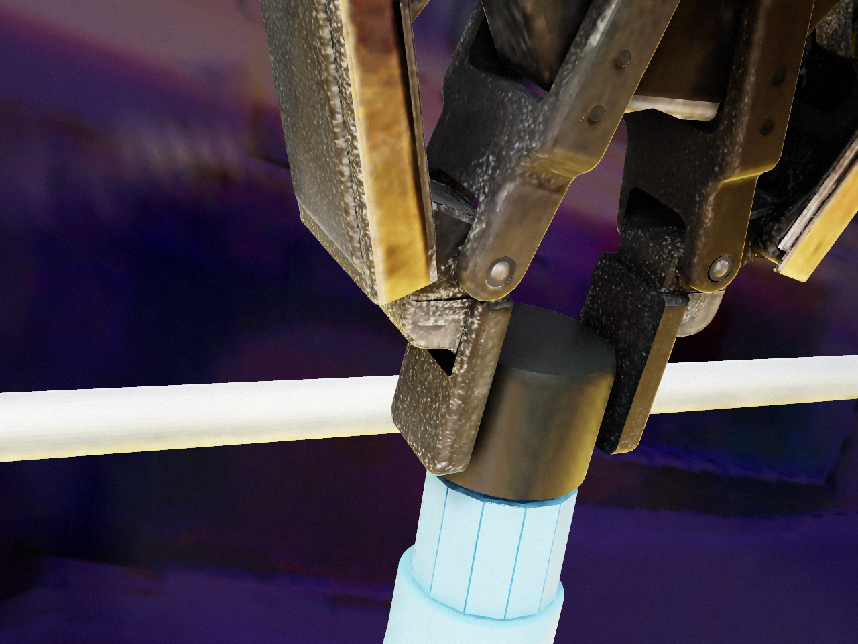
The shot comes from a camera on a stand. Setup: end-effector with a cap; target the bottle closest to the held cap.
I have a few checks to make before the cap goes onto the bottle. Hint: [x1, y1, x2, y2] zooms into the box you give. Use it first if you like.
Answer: [320, 250, 620, 550]
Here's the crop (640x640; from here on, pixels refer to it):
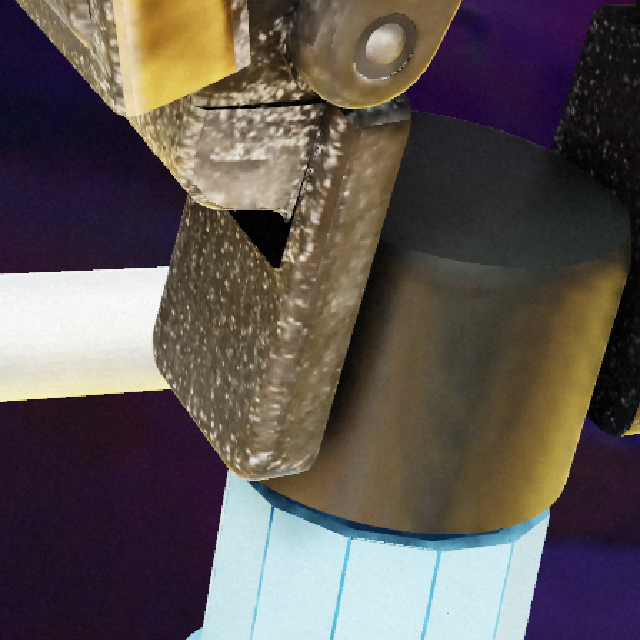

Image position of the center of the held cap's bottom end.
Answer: [380, 429]

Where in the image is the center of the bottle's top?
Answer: [389, 470]

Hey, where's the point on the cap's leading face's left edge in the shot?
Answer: [194, 385]

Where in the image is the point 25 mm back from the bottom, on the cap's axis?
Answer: [434, 198]

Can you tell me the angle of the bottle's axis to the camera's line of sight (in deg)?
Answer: 65 degrees

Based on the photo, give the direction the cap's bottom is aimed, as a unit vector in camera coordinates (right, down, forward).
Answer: [-0.18, 0.91, 0.37]

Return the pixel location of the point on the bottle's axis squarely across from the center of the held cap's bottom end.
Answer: [395, 436]

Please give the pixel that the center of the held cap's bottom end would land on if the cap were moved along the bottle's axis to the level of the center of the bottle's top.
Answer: [374, 463]

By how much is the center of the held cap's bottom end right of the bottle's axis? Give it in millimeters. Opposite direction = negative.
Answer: -2

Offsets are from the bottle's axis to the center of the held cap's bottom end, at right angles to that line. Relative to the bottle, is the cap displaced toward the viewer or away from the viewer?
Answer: Away from the viewer

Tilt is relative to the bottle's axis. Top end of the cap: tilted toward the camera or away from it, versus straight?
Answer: Toward

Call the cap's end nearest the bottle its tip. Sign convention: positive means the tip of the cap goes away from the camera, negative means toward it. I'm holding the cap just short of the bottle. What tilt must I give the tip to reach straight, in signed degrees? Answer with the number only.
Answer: -4

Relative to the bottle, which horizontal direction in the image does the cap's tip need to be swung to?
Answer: Right

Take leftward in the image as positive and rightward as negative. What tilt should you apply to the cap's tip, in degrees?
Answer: -2°
